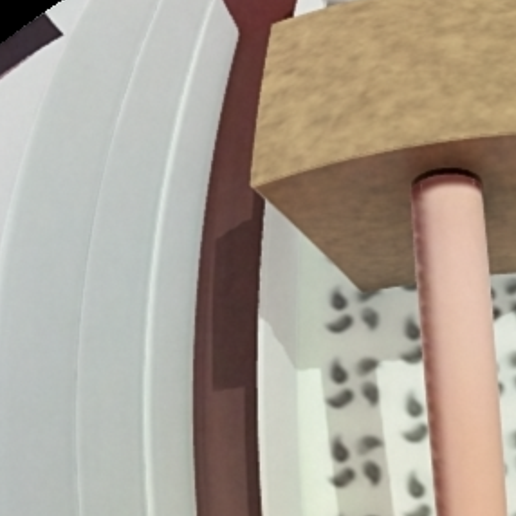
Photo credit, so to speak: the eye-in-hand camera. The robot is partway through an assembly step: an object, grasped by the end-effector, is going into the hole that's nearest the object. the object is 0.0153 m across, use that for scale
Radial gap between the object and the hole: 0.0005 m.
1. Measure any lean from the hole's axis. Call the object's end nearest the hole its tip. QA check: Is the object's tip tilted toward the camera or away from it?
The tip is tilted 4.5° toward the camera.
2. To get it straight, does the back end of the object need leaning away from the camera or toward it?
Toward the camera
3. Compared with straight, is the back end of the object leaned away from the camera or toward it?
Away from the camera
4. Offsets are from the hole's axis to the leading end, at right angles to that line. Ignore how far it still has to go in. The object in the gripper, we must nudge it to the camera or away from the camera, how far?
Away from the camera, 2.6 mm.
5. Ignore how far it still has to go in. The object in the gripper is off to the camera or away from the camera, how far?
To the camera, 2.6 mm.
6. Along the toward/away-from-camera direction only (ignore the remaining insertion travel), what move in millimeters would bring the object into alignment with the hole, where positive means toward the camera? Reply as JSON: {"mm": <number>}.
{"mm": -2.6}
